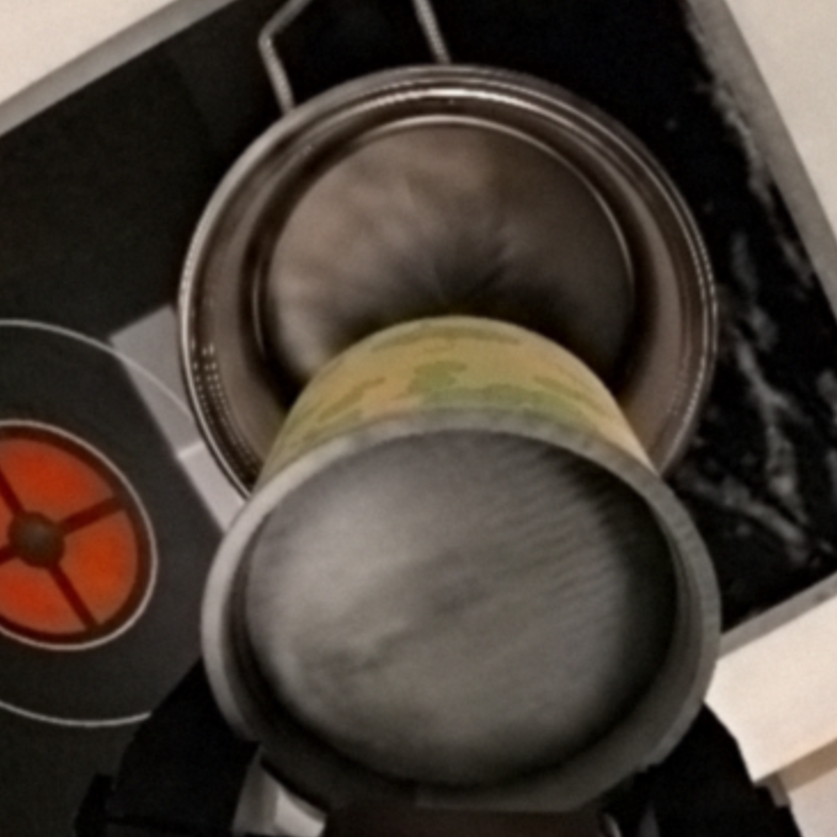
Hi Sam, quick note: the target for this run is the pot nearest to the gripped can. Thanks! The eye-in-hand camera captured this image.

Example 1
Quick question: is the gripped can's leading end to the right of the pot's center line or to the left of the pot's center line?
right
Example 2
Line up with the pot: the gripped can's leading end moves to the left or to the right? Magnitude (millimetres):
left, 1 mm
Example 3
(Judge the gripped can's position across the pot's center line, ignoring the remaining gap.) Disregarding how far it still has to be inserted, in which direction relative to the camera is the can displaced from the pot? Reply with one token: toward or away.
away
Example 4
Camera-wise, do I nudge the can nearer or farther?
nearer
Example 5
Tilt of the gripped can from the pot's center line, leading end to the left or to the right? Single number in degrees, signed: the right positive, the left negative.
0
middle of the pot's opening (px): (448, 344)
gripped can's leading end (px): (455, 494)
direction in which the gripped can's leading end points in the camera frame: [-0.01, -0.09, 1.00]
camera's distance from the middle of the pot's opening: 18.1 cm
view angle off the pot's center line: 14°
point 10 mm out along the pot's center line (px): (448, 358)
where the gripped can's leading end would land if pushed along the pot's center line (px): (455, 475)
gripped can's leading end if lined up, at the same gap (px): (448, 357)
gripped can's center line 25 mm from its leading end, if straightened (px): (456, 556)
